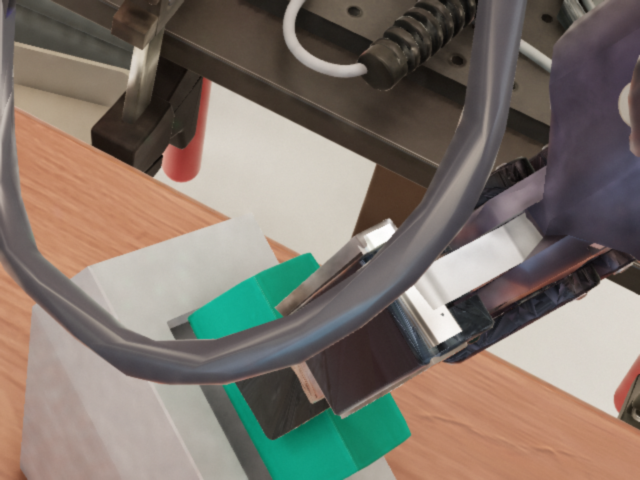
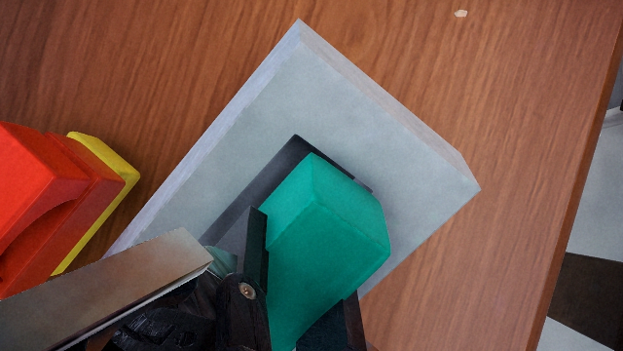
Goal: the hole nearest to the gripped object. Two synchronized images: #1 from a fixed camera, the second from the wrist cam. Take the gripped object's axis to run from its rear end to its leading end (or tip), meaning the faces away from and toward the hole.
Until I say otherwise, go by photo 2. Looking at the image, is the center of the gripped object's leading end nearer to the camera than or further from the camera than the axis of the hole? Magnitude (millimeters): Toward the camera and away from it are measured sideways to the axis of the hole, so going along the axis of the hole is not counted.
2.7 mm further

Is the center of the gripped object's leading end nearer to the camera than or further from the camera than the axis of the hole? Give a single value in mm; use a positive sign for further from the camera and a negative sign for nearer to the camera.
2.7

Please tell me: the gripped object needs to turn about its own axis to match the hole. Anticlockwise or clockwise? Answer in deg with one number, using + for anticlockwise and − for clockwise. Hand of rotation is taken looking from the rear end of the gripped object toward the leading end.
-0.9

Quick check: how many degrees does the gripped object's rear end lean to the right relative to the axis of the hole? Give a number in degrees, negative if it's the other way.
-1.0

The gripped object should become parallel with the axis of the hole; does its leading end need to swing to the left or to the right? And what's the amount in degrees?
1.0° left

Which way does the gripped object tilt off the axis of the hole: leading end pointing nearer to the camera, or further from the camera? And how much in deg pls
0.5° further
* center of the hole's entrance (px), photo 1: (252, 405)
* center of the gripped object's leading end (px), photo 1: (265, 395)
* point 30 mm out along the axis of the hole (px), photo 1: (326, 363)
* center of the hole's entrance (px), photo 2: (271, 229)
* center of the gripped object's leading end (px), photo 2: (286, 238)
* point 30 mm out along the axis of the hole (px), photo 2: (268, 290)
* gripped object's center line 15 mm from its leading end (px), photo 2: (285, 266)
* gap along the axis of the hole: 0.9 mm
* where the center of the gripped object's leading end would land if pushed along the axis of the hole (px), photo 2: (286, 237)
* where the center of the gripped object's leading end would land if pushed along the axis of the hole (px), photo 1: (263, 396)
